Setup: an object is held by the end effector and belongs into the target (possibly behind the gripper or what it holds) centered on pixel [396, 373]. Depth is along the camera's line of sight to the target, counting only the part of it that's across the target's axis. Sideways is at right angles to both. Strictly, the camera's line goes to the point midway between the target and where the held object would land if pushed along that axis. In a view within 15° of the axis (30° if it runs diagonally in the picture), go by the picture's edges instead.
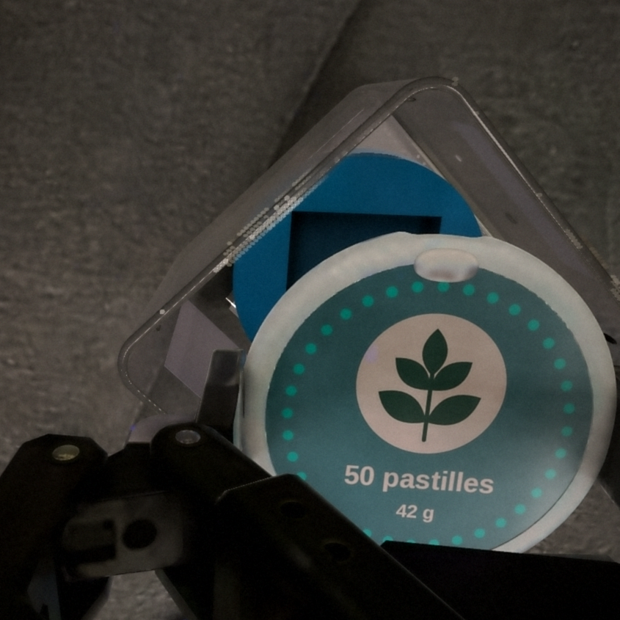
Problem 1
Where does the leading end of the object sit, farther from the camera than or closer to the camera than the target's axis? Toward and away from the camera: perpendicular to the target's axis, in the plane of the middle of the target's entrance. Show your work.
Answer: Leading end at (421, 412), target at (396, 373)
Gap along the axis ≈ 20.1 mm
Pushed straight in, it lands at (401, 368)
Its miss has a component of 2.8 px closer to the camera
Scale that way ≈ 3.65 px/mm
Offset = 2.8 / 3.65 = 0.8 mm
=> closer
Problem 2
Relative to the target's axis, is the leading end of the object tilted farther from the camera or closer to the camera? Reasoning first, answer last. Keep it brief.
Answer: If it were straight, the object would be seen about 34° from end-on
It's seen about 24° from end-on
Its tail end leans 34 - 24 = 10° closer to the camera, so its leading end points farther from the camera
=> farther
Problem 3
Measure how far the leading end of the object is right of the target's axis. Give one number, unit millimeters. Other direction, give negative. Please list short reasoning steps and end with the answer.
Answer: Leading end at (421, 412), target at (396, 373)
Gap along the axis ≈ 20.1 mm
Pushed straight in, it lands at (401, 368)
Its miss has a component of 7.0 px right
Scale that way ≈ 4.28 px/mm
Offset = 7.0 / 4.28 = 1.6 mm
=> 1.6
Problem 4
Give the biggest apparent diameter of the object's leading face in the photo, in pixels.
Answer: 375 px
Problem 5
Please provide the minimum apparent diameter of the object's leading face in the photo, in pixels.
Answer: 337 px
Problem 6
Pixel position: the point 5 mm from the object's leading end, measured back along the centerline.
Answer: (425, 421)
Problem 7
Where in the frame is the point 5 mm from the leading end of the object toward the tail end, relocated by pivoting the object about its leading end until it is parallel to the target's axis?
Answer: (427, 425)
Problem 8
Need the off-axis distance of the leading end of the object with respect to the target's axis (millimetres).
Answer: 1.8 mm
